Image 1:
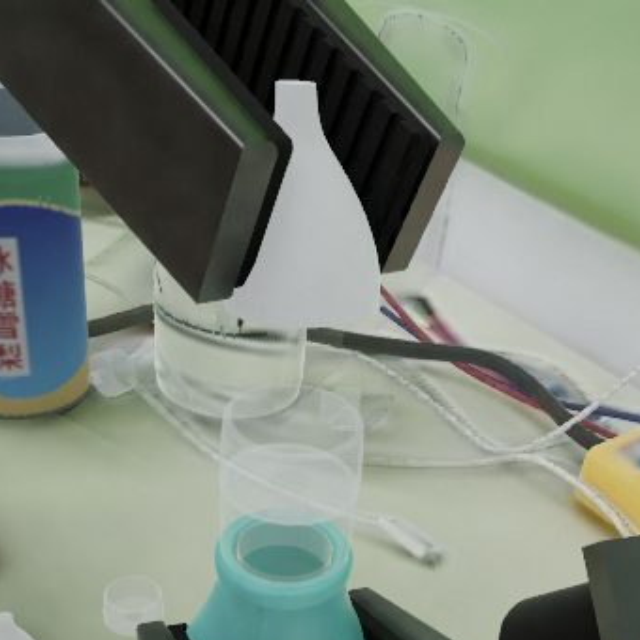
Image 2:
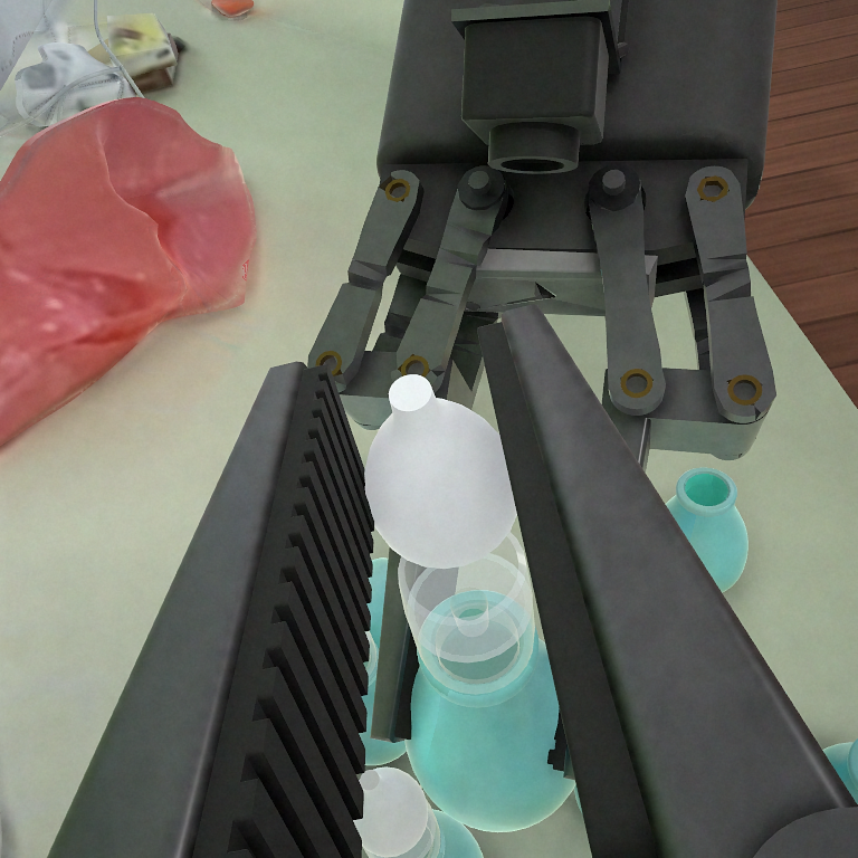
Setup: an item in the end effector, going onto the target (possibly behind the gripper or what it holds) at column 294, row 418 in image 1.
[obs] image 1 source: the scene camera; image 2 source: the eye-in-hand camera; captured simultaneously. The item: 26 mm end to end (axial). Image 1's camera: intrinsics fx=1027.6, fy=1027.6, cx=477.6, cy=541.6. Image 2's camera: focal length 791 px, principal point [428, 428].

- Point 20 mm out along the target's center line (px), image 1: [305, 283]
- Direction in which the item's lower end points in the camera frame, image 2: [0.16, 0.50, 0.85]
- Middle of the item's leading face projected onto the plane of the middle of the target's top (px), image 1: [292, 416]
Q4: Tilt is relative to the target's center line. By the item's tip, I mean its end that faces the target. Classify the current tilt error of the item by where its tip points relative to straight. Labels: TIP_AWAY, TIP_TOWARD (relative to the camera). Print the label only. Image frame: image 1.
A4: TIP_TOWARD
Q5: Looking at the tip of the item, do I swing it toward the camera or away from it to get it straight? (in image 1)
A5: Away
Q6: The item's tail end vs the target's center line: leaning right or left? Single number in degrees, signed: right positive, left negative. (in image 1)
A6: -6.1
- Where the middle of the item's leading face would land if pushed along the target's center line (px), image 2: [461, 568]
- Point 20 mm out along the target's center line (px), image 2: [442, 482]
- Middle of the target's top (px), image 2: [461, 566]
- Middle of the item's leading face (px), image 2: [445, 499]
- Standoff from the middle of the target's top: 17 mm
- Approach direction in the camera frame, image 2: [0.15, 0.67, 0.73]
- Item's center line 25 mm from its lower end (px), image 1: [295, 92]
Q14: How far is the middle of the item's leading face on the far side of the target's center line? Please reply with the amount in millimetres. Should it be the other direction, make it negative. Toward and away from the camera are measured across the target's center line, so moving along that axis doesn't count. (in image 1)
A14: 0
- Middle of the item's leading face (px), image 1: [301, 305]
